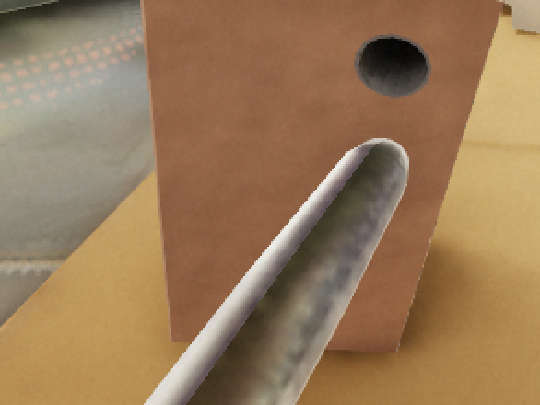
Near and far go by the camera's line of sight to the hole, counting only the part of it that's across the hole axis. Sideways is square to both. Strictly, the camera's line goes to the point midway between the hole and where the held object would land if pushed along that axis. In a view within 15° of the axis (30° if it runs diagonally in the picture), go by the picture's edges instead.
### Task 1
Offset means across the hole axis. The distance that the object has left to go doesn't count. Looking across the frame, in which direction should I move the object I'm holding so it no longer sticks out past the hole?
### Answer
To the left.

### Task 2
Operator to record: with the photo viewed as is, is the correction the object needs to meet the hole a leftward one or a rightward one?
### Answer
Leftward

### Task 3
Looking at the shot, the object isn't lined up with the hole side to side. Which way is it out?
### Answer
Right

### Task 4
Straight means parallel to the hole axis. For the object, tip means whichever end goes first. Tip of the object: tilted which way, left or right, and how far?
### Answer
13° to the right
